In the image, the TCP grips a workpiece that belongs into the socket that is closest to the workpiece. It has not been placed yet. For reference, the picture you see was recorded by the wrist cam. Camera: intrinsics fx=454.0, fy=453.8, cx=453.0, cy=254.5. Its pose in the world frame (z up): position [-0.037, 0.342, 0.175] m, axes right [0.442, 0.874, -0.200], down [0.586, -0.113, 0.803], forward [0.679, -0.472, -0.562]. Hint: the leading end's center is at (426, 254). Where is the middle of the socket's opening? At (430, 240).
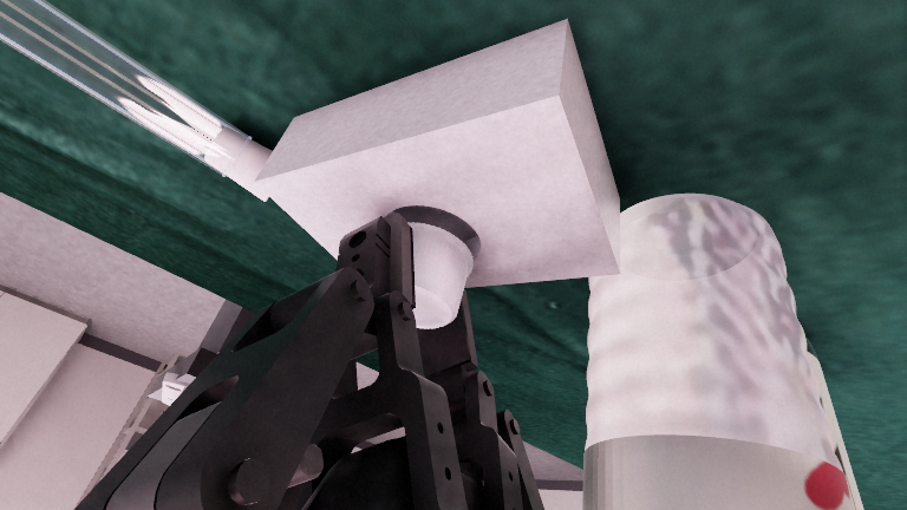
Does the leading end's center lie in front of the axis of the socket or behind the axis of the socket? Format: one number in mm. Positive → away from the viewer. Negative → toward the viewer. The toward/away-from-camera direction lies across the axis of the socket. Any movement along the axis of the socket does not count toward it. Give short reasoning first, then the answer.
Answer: Leading end at (426, 254), socket at (430, 240)
Gap along the axis ≈ 2.6 mm
Pushed straight in, it lands at (427, 248)
Its miss has a component of 9.2 px away from the viewer
Scale that way ≈ 1.6 px/mm
Offset = 9.2 / 1.6 = 5.7 mm
Answer: 5.7

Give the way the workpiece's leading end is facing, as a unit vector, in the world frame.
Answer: [0.03, 0.00, -1.00]

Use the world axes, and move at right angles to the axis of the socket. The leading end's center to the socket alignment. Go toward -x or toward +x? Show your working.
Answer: Move to the right ≈ 0.2 mm, along [0.63, 0.78, 0.00]
Move away from the viewer ≈ -5.7 mm, along [0.78, -0.63, 0.00]
x: 0.2 × 0.63 + -5.7 × 0.78 = -4.3 mm
Answer: -x

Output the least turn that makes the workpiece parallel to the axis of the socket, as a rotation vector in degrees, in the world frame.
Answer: [0, 1, 0]

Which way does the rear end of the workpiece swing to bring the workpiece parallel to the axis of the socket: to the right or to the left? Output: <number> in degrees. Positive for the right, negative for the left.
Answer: 1

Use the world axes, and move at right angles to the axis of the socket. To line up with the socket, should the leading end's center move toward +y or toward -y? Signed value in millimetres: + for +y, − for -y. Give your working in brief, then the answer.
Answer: Move to the right ≈ 0.2 mm, along [0.63, 0.78, 0.00]
Move away from the viewer ≈ -5.7 mm, along [0.78, -0.63, 0.00]
y: 0.2 × 0.78 + -5.7 × -0.63 = 3.7 mm
Answer: 3.7

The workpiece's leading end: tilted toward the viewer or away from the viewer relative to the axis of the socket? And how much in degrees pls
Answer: away, 1°
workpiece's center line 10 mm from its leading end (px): (418, 277)
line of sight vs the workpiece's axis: 56°
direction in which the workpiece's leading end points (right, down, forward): [0.21, -0.79, 0.58]
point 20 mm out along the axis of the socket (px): (416, 288)
